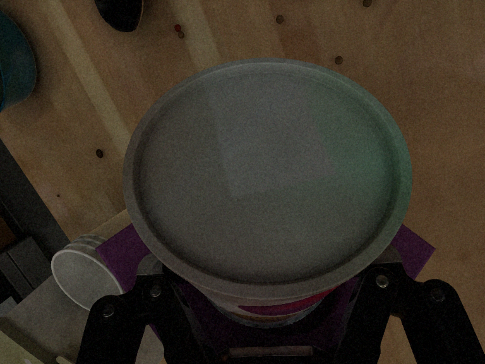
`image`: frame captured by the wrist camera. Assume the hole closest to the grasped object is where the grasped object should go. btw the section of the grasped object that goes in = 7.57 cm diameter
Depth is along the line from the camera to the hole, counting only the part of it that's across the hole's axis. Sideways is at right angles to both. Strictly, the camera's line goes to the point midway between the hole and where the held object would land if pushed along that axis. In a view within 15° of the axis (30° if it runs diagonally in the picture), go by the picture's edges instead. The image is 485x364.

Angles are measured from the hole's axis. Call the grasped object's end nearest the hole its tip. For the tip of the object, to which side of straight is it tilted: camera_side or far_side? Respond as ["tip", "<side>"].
["tip", "far_side"]
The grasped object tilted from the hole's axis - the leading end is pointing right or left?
Right
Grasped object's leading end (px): (263, 250)
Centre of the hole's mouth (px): (280, 262)
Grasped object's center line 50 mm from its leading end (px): (263, 213)
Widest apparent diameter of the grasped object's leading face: 141 px
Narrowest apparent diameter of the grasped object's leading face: 138 px
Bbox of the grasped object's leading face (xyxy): [194, 189, 335, 328]
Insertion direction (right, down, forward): [-0.05, 0.57, 0.82]
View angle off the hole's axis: 22°
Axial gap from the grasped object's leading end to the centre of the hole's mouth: 16.9 mm
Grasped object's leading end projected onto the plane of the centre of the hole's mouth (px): (260, 261)
